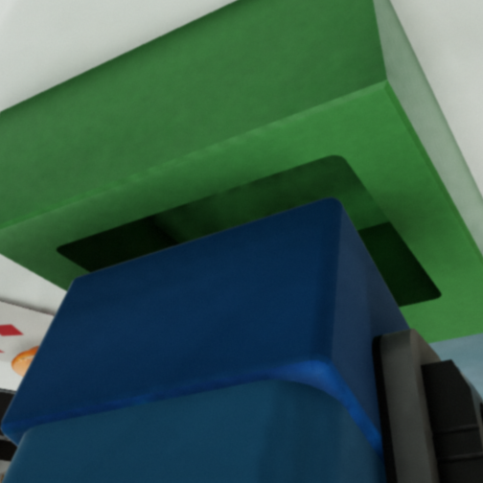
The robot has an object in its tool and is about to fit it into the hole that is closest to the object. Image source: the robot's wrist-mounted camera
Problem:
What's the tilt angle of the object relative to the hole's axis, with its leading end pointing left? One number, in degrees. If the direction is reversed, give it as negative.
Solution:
-9
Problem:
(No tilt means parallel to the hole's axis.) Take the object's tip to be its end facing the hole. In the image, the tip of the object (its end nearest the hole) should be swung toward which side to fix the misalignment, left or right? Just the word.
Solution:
left
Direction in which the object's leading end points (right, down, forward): [0.17, -0.62, 0.77]
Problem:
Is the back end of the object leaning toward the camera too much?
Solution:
Yes
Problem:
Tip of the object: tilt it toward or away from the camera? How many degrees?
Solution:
Toward, 18°
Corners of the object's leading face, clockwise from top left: [71, 275], [337, 189], [450, 398], [213, 437]
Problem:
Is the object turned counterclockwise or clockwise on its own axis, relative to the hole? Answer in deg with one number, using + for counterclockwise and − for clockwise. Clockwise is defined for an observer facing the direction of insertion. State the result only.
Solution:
1
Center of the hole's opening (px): [260, 274]
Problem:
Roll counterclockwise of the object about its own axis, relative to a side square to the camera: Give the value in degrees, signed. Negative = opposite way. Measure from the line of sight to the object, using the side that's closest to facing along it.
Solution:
34
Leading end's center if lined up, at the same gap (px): [262, 334]
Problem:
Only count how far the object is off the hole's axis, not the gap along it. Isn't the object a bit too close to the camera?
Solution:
No
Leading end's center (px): [263, 337]
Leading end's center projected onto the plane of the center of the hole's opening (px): [261, 278]
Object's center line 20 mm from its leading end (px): [249, 414]
